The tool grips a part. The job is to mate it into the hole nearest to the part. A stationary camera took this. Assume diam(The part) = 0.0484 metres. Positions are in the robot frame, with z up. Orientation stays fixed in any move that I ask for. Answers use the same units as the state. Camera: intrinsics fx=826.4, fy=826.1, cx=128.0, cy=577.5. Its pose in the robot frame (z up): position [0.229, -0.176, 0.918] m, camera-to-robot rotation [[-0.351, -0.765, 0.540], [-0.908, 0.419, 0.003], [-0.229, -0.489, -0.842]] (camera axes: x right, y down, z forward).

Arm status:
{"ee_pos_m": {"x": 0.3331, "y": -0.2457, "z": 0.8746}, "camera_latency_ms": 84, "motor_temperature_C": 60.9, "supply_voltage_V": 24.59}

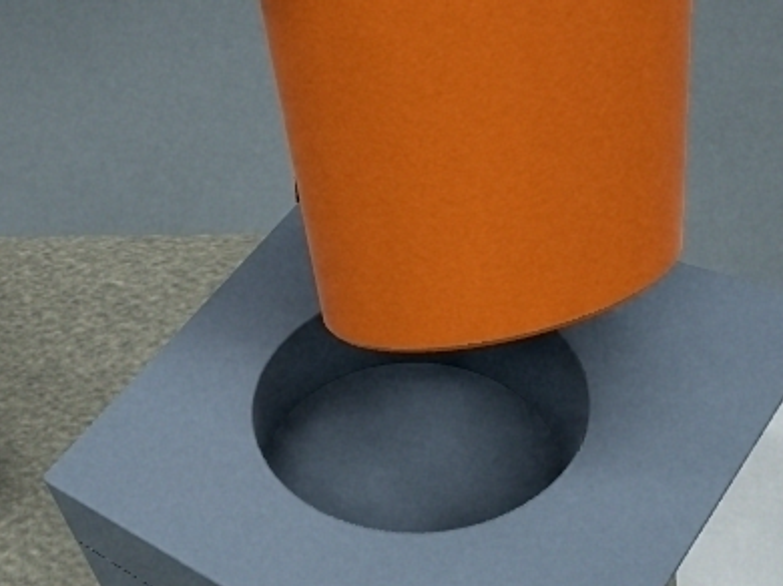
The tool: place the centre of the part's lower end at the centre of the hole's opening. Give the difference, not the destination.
{"x": -0.0017, "y": 0.0123, "z": -0.0168}

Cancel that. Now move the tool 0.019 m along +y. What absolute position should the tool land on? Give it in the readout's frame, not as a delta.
{"x": 0.3331, "y": -0.2267, "z": 0.8746}
